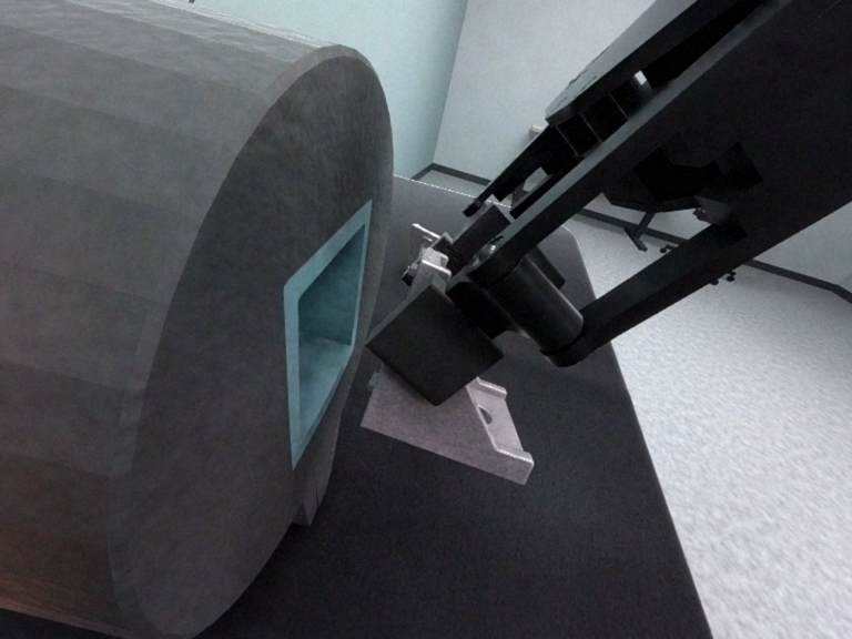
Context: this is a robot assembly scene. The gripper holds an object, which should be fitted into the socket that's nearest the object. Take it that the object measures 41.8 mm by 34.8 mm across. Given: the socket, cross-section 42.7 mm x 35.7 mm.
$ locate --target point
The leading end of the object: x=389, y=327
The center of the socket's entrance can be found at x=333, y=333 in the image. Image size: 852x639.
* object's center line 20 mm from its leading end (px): x=462, y=354
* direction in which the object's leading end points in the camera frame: [-0.94, -0.35, -0.05]
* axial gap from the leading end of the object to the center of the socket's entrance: 12 mm
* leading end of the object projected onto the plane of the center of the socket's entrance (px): x=344, y=315
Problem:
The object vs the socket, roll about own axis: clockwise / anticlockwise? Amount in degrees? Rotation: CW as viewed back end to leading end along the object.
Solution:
clockwise, 20 deg
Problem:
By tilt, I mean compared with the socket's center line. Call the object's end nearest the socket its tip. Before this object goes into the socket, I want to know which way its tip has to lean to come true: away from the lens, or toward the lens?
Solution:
Away from the lens
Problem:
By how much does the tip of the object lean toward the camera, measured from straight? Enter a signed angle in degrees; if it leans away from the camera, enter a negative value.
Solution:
3°
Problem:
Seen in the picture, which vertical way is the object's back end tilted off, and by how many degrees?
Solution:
Down, 5°
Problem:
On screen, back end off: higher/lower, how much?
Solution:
Lower, 5°
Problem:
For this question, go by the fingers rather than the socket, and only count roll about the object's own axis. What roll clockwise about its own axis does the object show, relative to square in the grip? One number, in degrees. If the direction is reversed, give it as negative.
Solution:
9
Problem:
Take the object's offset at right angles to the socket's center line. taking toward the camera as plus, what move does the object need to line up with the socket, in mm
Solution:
+6 mm
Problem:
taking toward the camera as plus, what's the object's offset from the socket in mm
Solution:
-6 mm
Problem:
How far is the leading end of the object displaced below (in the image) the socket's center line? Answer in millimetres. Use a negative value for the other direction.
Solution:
-5
